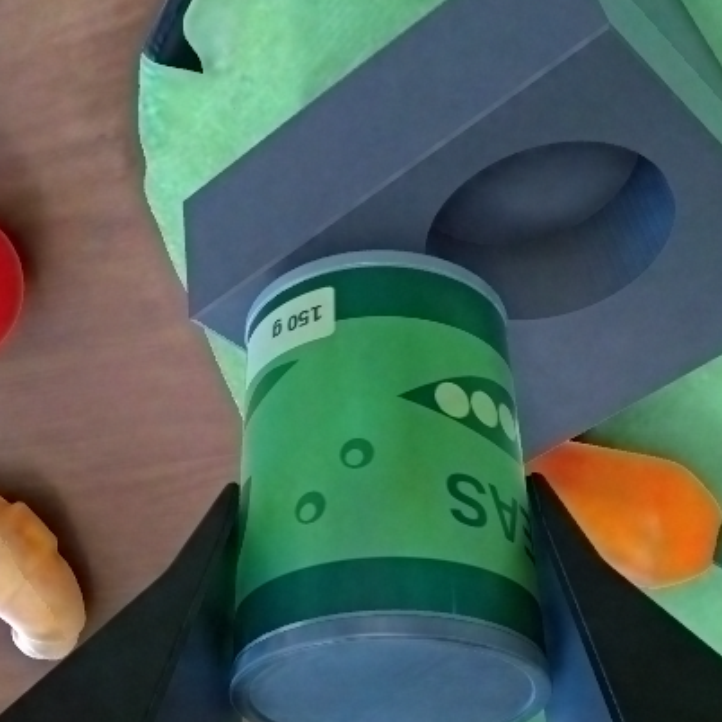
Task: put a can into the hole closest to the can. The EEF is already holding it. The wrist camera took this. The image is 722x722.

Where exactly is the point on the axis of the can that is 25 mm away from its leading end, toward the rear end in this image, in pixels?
[381, 462]

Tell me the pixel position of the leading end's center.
[376, 329]

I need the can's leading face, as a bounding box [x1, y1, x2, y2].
[246, 248, 507, 399]

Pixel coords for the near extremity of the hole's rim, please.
[532, 147]

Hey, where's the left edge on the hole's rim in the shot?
[427, 269]

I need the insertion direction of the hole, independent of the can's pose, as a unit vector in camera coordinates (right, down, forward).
[-0.11, -0.68, 0.72]

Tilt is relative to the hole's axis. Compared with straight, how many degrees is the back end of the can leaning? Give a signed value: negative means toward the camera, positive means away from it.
+3°

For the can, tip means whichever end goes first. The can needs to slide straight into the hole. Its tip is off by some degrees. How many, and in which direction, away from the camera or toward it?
3 degrees, toward the camera.

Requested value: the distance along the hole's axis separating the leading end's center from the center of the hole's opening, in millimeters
14

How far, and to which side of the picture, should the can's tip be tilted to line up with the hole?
8° to the left

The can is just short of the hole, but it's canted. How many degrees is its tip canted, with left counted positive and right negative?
-8°

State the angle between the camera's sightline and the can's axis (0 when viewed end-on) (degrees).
55

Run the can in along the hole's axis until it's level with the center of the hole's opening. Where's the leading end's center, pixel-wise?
[364, 269]

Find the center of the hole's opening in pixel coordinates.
[550, 236]

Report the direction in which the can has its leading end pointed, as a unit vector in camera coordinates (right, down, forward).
[0.00, -0.75, 0.66]
